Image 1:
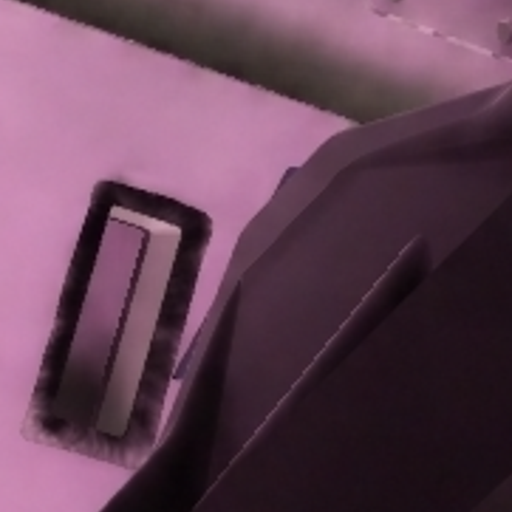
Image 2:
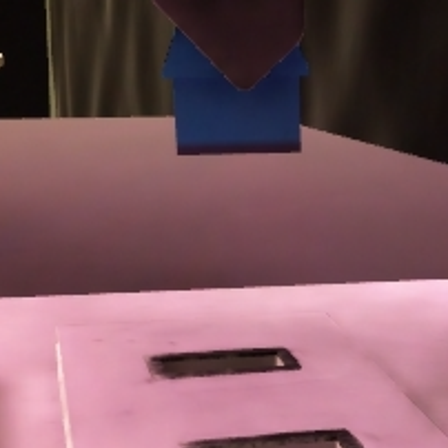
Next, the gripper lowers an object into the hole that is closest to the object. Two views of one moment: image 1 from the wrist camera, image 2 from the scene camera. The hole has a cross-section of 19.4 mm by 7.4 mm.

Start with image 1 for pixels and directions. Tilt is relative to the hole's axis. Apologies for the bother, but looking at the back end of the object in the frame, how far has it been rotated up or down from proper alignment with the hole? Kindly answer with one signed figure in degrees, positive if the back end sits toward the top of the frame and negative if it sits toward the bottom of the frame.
-2°

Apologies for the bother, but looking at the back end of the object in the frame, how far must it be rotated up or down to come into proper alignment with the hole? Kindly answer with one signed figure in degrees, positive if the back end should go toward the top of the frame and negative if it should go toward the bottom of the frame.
+2°

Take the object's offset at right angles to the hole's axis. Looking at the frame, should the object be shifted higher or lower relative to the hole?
Lower

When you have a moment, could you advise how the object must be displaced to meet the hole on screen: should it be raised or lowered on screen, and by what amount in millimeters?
Lowered, 2.7 mm

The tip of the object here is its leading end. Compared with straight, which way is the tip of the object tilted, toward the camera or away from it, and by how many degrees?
Away from the camera, 2°

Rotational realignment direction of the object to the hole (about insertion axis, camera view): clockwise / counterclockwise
counterclockwise

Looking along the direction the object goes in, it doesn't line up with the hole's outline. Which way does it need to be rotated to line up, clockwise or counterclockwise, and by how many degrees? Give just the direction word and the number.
counterclockwise 13

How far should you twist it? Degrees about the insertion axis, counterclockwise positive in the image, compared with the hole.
+13
